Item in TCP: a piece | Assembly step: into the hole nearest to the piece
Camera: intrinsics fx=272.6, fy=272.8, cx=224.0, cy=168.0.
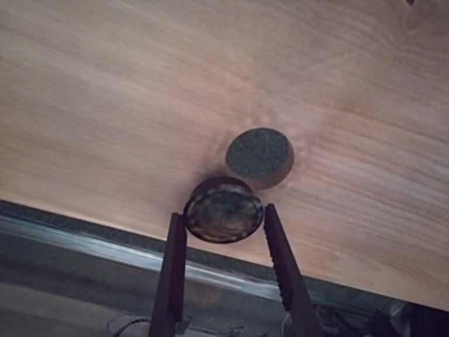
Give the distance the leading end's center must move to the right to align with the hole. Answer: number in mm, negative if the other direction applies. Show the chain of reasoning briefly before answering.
Leading end at (222, 202), hole at (259, 161)
Gap along the axis ≈ 10.1 mm
Pushed straight in, it lands at (221, 193)
Its miss has a component of 43.5 px to the left
Scale that way ≈ 1.51 px/mm
Offset = 43.5 / 1.51 = 28.8 mm
Answer: 28.8
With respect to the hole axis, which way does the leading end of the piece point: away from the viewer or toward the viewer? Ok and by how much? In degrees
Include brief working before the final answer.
Leading end at (222, 202)
10 mm back along its center line: (222, 213)
If it were straight, that would be at (222, 211)
The difference has a component of 1.5 px away from the viewer
At about 1.32 px/mm, that's 1.5 / 1.32 = 1.1 mm
Its rear end leans asin(1.1 / 10) = 6° that way, so its leading end points toward the viewer
Answer: toward, 6°
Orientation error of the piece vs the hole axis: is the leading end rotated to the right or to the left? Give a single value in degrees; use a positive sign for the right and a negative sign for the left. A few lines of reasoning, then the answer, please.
Leading end at (222, 202)
10 mm back along its center line: (222, 213)
If it were straight, that would be at (222, 211)
The difference has a component of 0.0 px to the left
At about 1.62 px/mm, that's 0.0 / 1.62 = 0.0 mm
Its rear end leans asin(0.0 / 10) = 0° that way
Answer: 0
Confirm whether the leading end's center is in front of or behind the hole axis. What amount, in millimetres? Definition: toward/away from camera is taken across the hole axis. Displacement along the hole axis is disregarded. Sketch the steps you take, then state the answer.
Leading end at (222, 202), hole at (259, 161)
Gap along the axis ≈ 10.1 mm
Pushed straight in, it lands at (221, 193)
Its miss has a component of 25.2 px away from the viewer
Scale that way ≈ 1.31 px/mm
Offset = 25.2 / 1.31 = 19.2 mm
Answer: behind, 19.2 mm
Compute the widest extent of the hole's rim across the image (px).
70 px
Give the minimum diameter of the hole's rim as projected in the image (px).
61 px
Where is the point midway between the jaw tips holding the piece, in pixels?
(224, 221)
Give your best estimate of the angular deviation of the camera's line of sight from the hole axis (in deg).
28°
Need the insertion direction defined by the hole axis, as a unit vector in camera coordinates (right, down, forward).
[-0.04, -0.47, 0.88]
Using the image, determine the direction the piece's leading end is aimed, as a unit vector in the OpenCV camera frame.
[-0.06, -0.56, 0.82]
